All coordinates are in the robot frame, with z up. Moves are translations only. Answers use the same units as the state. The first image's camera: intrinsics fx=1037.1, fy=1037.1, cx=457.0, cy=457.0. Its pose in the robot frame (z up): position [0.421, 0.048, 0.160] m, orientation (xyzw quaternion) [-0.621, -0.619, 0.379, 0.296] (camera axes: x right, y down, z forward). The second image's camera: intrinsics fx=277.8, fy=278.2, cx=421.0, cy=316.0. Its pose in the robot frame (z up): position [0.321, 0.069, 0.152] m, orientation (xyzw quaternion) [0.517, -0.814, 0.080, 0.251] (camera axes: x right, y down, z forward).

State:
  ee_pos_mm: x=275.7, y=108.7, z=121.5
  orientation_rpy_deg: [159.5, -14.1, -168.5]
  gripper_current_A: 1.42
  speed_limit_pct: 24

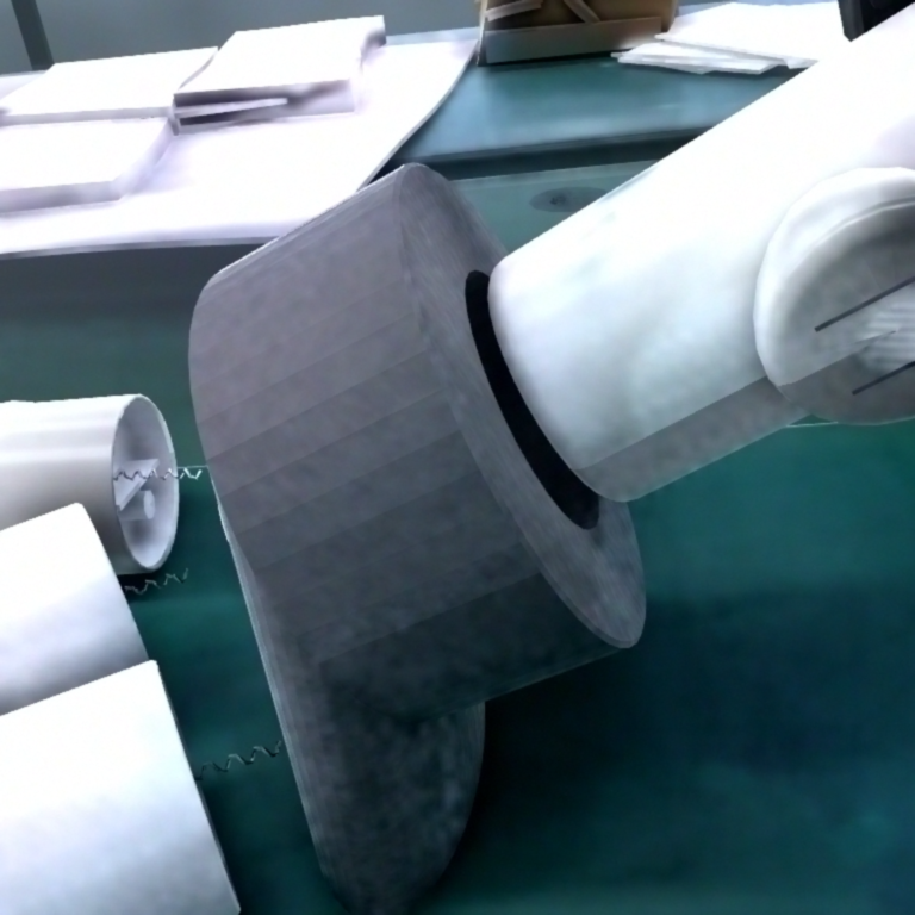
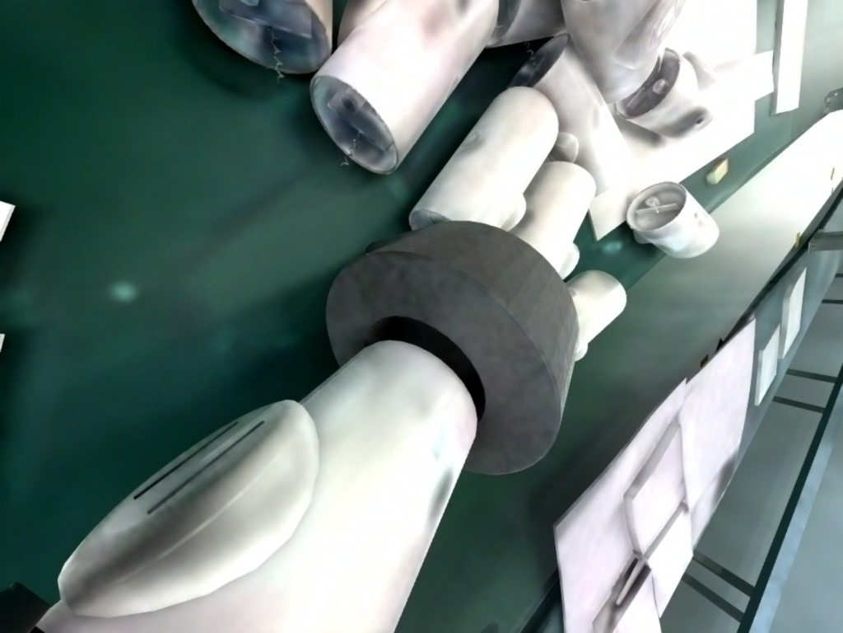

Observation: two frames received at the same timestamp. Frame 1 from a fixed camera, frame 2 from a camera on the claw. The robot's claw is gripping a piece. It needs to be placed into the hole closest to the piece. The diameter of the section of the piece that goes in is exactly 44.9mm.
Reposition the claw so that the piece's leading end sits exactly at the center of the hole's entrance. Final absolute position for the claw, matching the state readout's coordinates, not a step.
x=281.0, y=105.4, z=122.5

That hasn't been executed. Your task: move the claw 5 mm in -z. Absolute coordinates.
x=275.7, y=108.7, z=116.5

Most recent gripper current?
1.42 A
